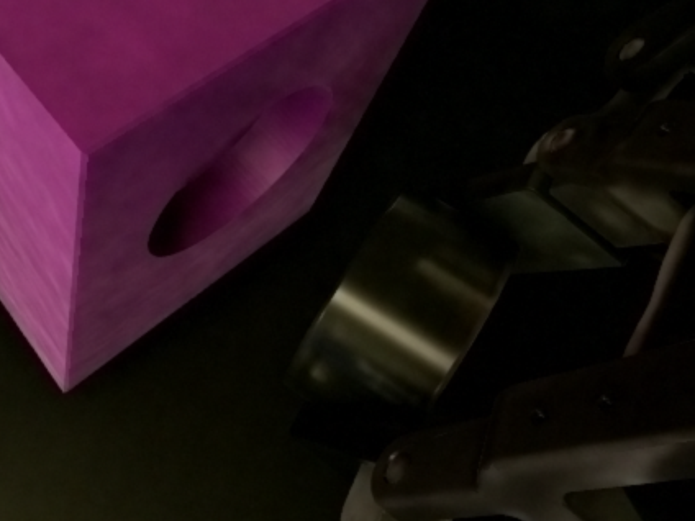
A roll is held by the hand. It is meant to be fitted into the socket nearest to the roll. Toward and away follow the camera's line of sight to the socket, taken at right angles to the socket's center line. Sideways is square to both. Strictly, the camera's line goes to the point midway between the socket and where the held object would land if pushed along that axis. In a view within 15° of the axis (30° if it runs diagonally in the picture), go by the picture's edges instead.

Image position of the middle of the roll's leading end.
[345, 281]

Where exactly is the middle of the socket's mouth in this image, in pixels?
[242, 174]

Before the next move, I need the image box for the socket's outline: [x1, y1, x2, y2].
[148, 85, 332, 256]

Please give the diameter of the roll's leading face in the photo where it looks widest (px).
236

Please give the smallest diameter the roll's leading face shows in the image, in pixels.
13

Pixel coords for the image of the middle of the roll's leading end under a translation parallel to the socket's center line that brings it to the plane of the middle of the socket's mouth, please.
[244, 173]
